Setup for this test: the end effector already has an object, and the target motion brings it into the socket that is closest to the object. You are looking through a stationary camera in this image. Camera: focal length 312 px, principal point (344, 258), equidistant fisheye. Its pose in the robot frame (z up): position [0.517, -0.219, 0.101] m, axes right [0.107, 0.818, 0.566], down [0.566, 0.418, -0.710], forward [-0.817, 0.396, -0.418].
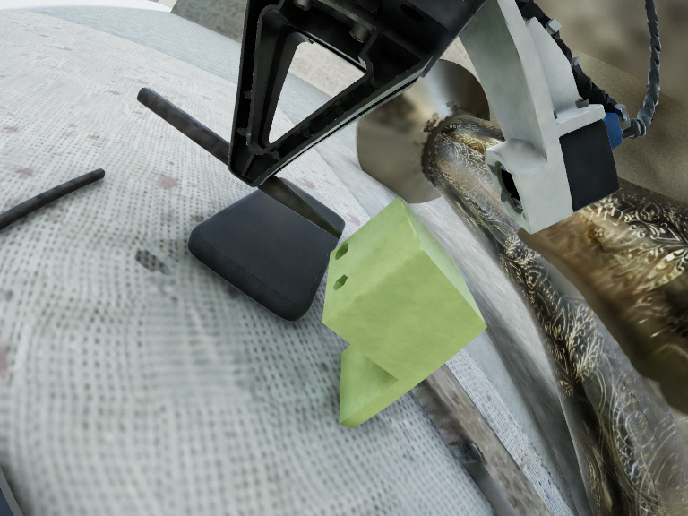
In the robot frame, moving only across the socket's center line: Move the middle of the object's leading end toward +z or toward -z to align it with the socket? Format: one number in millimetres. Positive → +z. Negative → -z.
-2
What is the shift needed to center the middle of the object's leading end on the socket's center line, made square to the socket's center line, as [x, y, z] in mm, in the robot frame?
[4.9, -1.2, -2.2]
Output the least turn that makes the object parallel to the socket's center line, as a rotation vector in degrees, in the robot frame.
[-10, 3, 8]
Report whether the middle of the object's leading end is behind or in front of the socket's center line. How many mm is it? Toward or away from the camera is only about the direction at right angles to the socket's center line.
behind, 4 mm
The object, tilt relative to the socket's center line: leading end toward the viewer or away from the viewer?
toward
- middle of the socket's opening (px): (341, 251)
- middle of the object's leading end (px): (340, 236)
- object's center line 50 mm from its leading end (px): (239, 162)
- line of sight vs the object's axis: 85°
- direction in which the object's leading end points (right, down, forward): [0.80, 0.58, 0.14]
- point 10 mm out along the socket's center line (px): (323, 233)
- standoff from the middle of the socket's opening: 3 mm
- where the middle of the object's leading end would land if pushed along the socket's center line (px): (346, 241)
